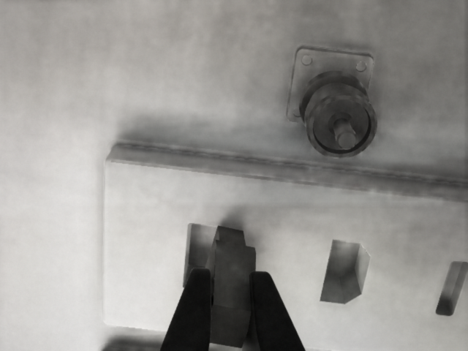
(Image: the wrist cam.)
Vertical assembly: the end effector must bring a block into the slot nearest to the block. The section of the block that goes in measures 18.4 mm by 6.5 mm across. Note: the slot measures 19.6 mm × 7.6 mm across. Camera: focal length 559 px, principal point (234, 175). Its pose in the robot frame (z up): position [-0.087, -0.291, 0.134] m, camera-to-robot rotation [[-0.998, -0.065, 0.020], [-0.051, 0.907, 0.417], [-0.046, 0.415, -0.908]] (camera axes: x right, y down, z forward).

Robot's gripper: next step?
Tilt the block's tail end 7° left, pivoting on its leading end. Twist it 10° counterclockwise, as seen from its tail end. Shift the block 5.2 mm left and 1.2 mm away from the camera. Then guide it straight in.
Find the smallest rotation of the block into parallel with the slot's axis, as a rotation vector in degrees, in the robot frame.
[-1, 7, 0]
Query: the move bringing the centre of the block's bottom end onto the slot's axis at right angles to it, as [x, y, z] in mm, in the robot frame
[5.3, 0.7, 0.0]
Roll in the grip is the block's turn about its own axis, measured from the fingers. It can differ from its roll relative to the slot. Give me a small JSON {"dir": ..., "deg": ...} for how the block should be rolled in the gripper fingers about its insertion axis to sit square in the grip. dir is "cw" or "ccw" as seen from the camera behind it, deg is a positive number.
{"dir": "ccw", "deg": 9}
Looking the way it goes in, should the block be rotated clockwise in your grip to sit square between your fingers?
No
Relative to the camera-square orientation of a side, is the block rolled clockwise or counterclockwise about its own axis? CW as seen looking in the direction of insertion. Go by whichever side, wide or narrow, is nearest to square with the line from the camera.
clockwise
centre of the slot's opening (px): (200, 258)
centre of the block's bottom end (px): (220, 259)
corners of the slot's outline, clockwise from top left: (188, 222), (218, 226), (211, 291), (182, 288)
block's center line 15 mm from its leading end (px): (224, 295)
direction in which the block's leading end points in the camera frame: [-0.08, -0.41, 0.91]
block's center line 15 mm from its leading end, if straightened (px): (216, 296)
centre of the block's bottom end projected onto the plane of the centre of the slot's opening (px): (221, 257)
